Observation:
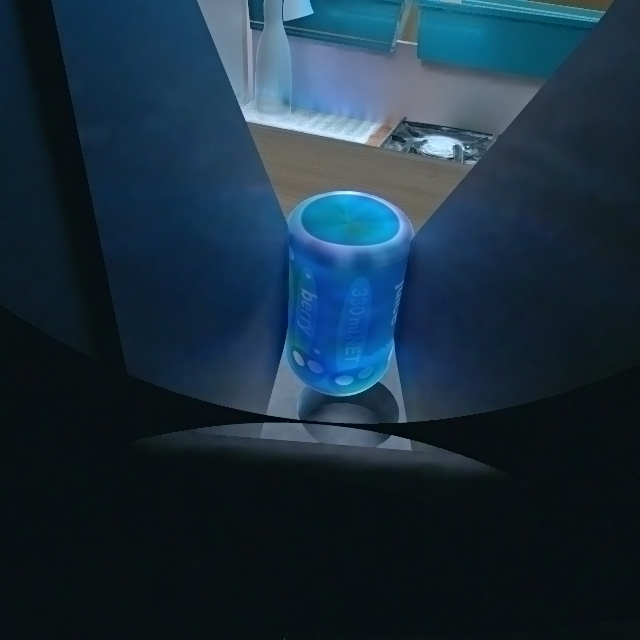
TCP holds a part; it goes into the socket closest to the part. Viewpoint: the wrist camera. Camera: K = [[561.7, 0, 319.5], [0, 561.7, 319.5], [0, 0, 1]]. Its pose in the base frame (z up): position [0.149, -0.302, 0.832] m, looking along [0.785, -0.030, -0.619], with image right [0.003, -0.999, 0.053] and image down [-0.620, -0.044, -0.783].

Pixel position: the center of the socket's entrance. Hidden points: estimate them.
x=348, y=408
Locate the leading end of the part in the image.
x=337, y=360
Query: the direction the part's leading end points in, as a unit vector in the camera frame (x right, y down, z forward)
[-0.05, 0.72, 0.69]
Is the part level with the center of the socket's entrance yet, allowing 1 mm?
no
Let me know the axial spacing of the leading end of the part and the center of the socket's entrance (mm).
14.1 mm
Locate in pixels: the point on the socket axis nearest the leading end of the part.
x=354, y=362
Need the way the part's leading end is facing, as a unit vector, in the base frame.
[0.09, 0.00, -1.00]
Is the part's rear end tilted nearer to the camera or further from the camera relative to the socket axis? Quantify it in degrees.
nearer, 5.4°
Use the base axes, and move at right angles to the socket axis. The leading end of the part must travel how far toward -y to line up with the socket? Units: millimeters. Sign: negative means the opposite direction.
3.6
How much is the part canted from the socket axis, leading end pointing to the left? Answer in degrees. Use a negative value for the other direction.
0.4
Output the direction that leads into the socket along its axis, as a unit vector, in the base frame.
[0.00, 0.00, -1.00]
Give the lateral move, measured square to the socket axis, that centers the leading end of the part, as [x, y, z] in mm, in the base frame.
[-0.5, -3.6, 0.0]
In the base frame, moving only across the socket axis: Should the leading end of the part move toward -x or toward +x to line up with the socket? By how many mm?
-x, 0.5 mm
